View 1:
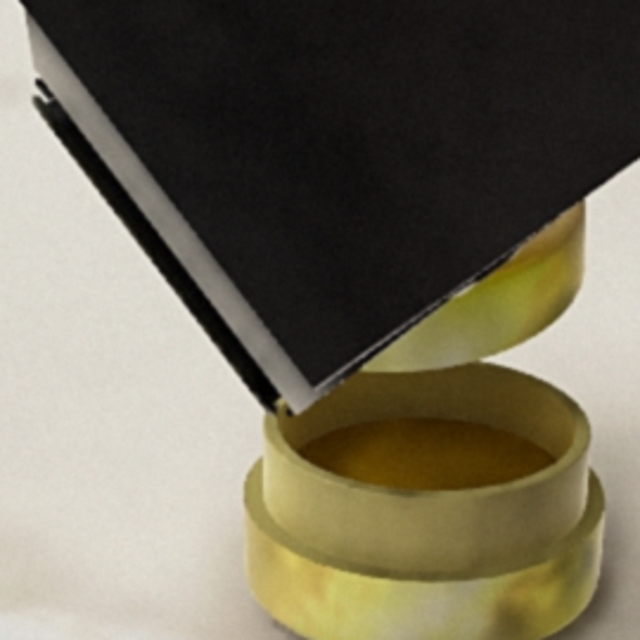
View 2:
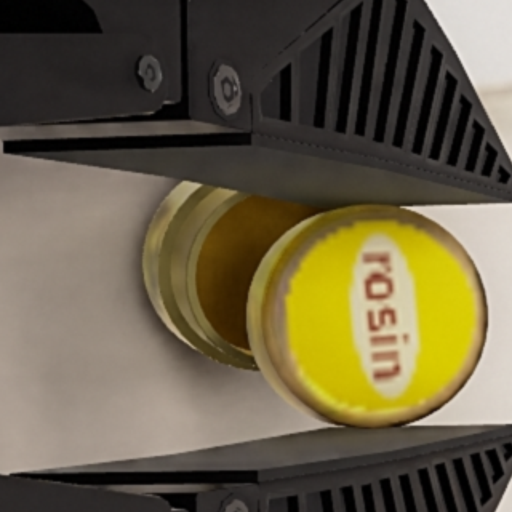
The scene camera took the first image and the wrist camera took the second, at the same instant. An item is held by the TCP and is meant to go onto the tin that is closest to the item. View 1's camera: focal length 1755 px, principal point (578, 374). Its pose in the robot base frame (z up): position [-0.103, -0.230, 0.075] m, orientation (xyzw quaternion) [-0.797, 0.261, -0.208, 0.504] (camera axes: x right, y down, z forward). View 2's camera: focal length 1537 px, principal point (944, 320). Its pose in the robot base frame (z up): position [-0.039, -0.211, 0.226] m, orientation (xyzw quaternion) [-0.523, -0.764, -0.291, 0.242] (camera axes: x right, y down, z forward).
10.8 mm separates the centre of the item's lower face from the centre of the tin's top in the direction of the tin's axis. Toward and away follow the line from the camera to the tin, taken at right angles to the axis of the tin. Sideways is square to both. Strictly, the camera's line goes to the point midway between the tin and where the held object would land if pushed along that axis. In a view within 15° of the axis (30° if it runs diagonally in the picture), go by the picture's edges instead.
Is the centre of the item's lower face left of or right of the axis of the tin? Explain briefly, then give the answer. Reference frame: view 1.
Leading end at (404, 265), tin at (428, 419)
Gap along the axis ≈ 10.8 mm
Pushed straight on, it lands at (400, 384)
Its miss has a component of 29.0 px left
Scale that way ≈ 11.99 px/mm
Offset = 29.0 / 11.99 = 2.4 mm
=> Left
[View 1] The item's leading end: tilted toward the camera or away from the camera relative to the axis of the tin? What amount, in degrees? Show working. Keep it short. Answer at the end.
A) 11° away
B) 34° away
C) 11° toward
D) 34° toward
If it were straight, the item would be seen about 69° from end-on
It's seen about 58° from end-on
Its rear end leans 69 - 58 = 11° toward the camera, so its leading end points away from the camera
=> A
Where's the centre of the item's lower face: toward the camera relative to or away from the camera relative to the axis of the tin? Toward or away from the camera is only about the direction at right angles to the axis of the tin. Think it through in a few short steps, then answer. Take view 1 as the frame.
View 1: leading end at (404, 265), tin at (428, 419)
View 2: leading end at (362, 317), tin at (289, 274)
Let g be the gap along the axis, d the offset away from view 1's camera, and s the offset to the right in view 1
s ≈ -2.4 mm
In view 1 it looks 12.7 mm out along the axis: 0.9 g + 0.43 d = 12.7
In view 2 it looks 10.8 mm out along the axis: 0.38 g + 0.82 d - 0.43 s = 10.8
Solving: g = 10.8 mm, d = 6.9 mm
=> Away
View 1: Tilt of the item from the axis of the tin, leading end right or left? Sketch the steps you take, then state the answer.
Leading end at (404, 265)
10 mm back along its center line: (397, 159)
If it were straight, that would be at (407, 149)
The difference has a component of 9.5 px left
At about 12.55 px/mm, that's 9.5 / 12.55 = 0.8 mm
Its rear end leans asin(0.8 / 10) = 5° that way, so its leading end points right
=> Right
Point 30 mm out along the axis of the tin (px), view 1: (441, 60)
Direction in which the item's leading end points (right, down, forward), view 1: [-0.01, 0.81, 0.59]
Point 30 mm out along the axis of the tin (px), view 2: (378, 315)
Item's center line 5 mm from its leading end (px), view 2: (375, 316)
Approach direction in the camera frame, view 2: [-0.67, -0.19, 0.71]
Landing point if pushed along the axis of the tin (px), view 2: (331, 302)
